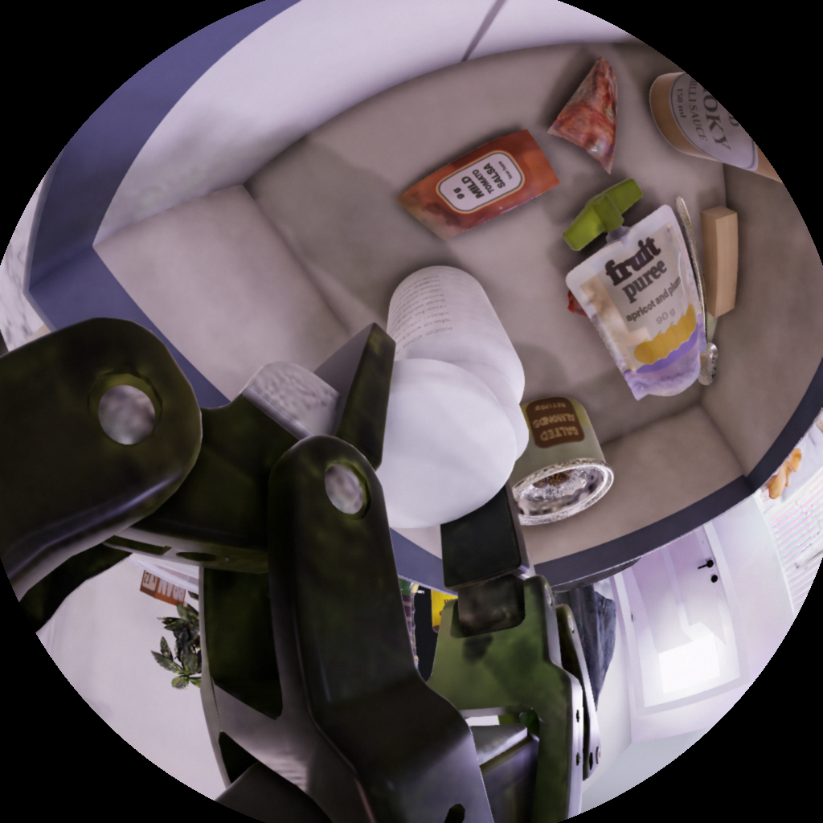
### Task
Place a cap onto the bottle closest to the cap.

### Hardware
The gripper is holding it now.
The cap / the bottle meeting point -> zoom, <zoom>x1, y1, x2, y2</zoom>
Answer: <zoom>250, 250, 650, 650</zoom>
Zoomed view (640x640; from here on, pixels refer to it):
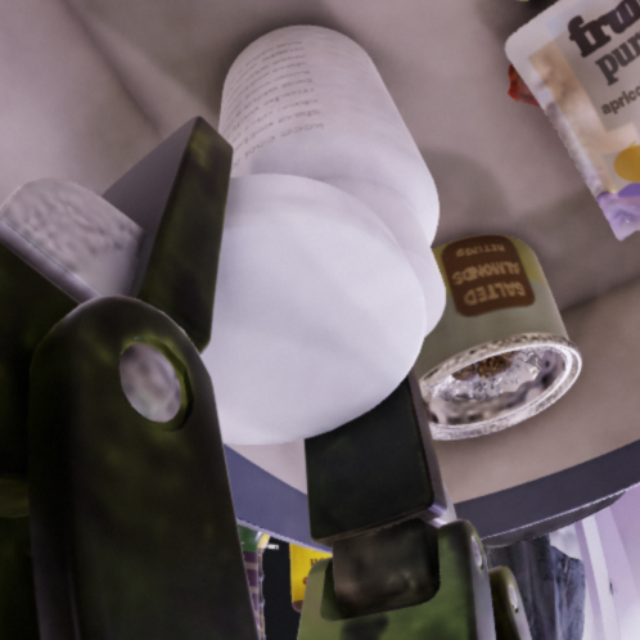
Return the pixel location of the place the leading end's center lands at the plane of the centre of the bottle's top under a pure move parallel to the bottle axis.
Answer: (261, 275)
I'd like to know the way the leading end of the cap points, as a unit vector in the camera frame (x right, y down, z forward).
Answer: [-0.07, -0.58, 0.81]
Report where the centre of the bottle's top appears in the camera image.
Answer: (342, 319)
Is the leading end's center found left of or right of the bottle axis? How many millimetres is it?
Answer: 14 mm left
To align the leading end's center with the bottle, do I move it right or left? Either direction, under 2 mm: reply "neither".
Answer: right
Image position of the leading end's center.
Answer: (262, 306)
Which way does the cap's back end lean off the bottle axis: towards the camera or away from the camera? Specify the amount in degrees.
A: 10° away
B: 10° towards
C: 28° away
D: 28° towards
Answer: B
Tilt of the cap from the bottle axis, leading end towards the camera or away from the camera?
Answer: away
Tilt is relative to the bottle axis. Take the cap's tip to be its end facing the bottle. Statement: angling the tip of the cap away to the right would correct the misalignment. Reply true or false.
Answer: true
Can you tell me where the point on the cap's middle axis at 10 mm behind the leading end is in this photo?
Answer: (268, 352)
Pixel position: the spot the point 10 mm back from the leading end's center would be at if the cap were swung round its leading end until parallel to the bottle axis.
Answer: (263, 359)
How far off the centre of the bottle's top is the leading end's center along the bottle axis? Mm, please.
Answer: 7 mm
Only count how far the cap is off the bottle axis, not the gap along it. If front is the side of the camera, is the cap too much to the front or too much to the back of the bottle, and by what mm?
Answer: Too much to the front, 15 mm.
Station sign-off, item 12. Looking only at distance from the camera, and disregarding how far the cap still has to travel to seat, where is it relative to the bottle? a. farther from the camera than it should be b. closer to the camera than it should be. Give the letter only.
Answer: b
